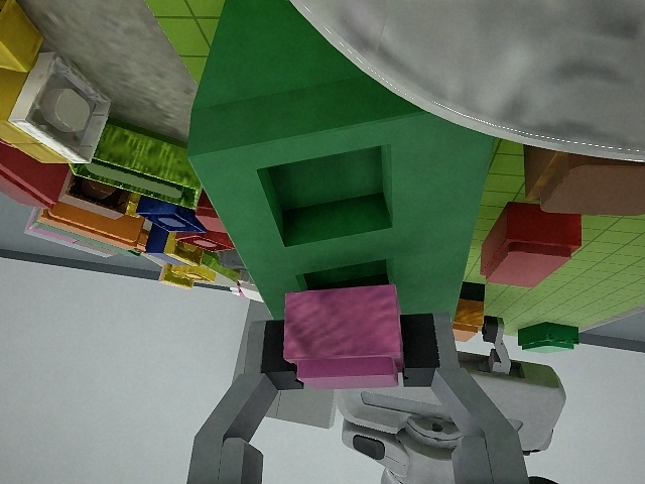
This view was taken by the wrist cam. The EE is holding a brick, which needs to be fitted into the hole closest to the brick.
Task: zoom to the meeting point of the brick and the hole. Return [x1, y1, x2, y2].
[220, 200, 470, 450]
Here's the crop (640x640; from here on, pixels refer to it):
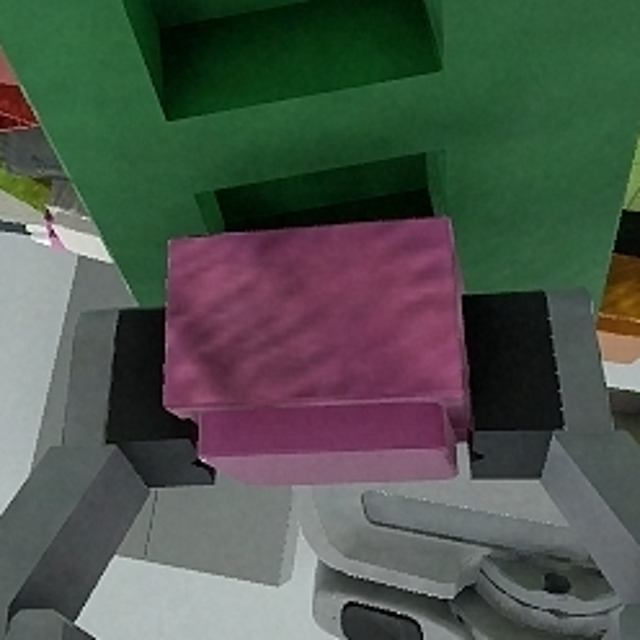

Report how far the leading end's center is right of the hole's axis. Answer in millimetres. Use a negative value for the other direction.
-1.0

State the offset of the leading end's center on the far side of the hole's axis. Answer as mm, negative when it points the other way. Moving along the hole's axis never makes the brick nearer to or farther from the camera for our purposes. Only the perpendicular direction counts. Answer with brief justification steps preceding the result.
Leading end at [328, 268], hole at [330, 233]
Gap along the axis ≈ 11.8 mm
Pushed straight in, it lands at [314, 187]
Its miss has a component of 47.9 px toward the camera
Scale that way ≈ 3.85 px/mm
Offset = 47.9 / 3.85 = 12.4 mm
So: -12.4

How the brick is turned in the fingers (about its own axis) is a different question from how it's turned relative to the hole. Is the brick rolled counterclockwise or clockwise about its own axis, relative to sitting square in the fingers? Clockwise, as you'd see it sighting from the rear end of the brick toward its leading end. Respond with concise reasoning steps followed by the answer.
Across its leading end, its midline runs from [204, 277] to [458, 258]
Square in the fingers, that would run from [201, 273] to [458, 262]
So it's rolled about 5° counterclockwise
So: counterclockwise

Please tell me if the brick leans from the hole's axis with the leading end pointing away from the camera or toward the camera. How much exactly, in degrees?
toward, 10°

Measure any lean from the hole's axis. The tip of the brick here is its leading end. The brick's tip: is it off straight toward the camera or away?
Toward, by 10°.

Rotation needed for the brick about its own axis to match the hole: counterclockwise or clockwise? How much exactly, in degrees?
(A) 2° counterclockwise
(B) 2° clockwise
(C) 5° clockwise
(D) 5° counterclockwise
C

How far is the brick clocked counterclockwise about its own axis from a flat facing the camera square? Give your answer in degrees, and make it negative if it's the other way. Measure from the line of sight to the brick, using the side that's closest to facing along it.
+9

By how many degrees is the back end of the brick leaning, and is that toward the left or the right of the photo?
8°, toward the left.

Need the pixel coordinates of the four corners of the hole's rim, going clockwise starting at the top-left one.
[193, 193], [445, 148], [447, 267], [234, 305]

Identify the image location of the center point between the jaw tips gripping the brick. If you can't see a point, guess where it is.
[332, 307]

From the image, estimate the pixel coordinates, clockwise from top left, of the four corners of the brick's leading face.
[167, 237], [449, 214], [466, 294], [234, 309]

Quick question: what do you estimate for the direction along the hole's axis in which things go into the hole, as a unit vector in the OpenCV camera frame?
[-0.12, -0.80, 0.59]
